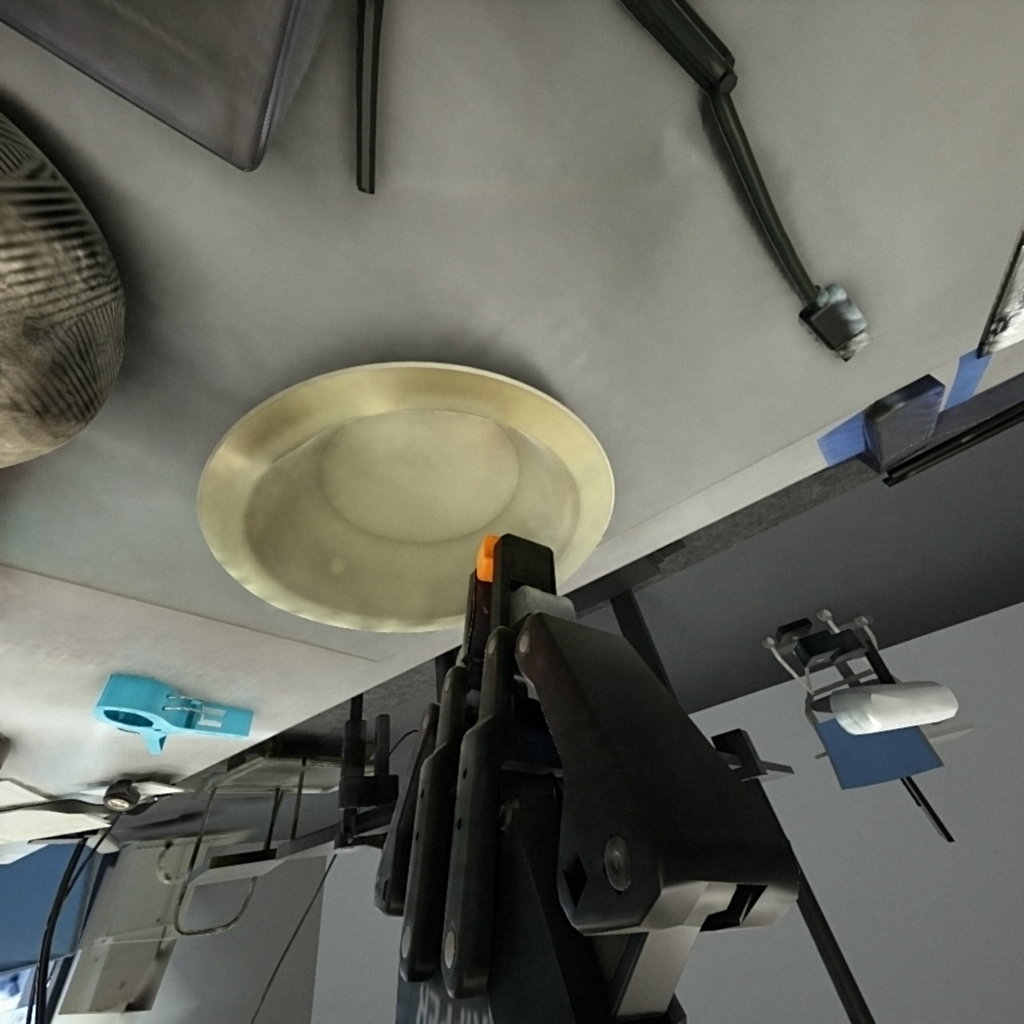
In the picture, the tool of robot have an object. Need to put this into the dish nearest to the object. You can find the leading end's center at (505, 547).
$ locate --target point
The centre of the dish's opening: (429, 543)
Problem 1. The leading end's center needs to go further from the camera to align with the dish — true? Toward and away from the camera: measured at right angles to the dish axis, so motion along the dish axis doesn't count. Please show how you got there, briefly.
Leading end at (505, 547), dish at (429, 543)
Gap along the axis ≈ 12.7 mm
Pushed straight in, it lands at (500, 522)
Its miss has a component of 11.3 px nearer to the camera
Scale that way ≈ 1.52 px/mm
Offset = 11.3 / 1.52 = 7.4 mm
So: yes

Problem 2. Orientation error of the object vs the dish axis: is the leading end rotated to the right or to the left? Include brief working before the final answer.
Leading end at (505, 547)
10 mm back along its center line: (508, 569)
If it were straight, that would be at (509, 568)
The difference has a component of 1.1 px to the left
At about 2.67 px/mm, that's 1.1 / 2.67 = 0.4 mm
Its back end leans asin(0.4 / 10) = 2° that way, so its leading end points to the right
So: right

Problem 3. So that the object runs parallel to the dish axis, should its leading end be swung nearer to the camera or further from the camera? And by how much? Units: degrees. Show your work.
If it were straight, the object would be seen about 54° from end-on
It's seen about 55° from end-on
Its back end leans 55 - 54 = 1° further from the camera, so its leading end points nearer to the camera
So: further, 1°

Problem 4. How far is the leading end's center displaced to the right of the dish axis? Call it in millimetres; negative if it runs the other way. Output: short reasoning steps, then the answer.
Leading end at (505, 547), dish at (429, 543)
Gap along the axis ≈ 12.7 mm
Pushed straight in, it lands at (500, 522)
Its miss has a component of 73.5 px to the right
Scale that way ≈ 2.45 px/mm
Offset = 73.5 / 2.45 = 30.0 mm
So: +30.0
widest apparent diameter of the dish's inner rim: 333 px
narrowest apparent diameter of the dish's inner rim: 207 px
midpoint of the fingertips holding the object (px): (511, 561)
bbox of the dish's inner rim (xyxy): [248, 411, 581, 618]
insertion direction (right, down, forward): [-0.17, -0.74, 0.65]
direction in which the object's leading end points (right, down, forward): [-0.13, -0.76, 0.63]
